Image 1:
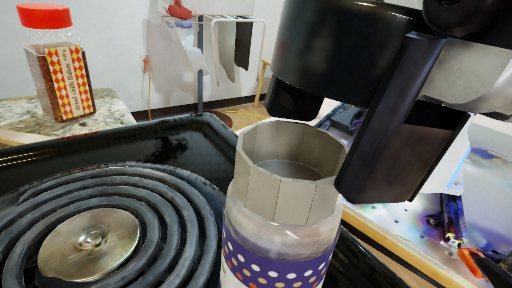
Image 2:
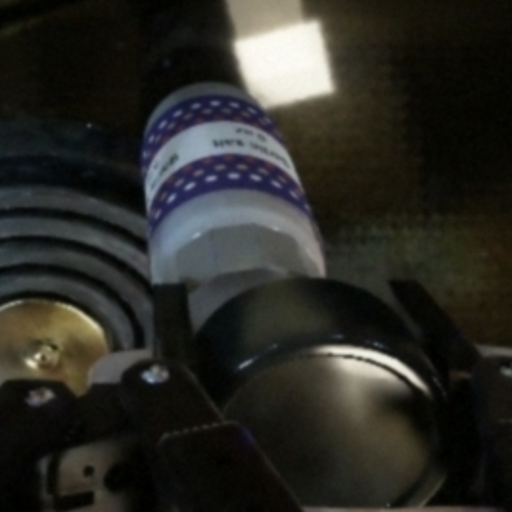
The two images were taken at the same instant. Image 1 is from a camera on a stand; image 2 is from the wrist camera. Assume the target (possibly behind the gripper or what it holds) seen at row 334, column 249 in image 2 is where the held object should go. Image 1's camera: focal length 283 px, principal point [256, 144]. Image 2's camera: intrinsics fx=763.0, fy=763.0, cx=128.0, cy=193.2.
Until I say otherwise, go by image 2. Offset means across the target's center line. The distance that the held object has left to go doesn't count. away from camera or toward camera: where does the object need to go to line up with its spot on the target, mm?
away from camera, 6.9 mm
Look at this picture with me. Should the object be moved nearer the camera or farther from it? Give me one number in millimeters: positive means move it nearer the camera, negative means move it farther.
-6.9 mm
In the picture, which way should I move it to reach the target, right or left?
left
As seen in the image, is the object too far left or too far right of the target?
Too far right
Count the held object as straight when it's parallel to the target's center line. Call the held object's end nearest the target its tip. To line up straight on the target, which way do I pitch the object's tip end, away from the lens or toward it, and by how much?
Toward the lens, 6°
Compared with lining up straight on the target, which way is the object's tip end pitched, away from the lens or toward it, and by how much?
Away from the lens, 6°
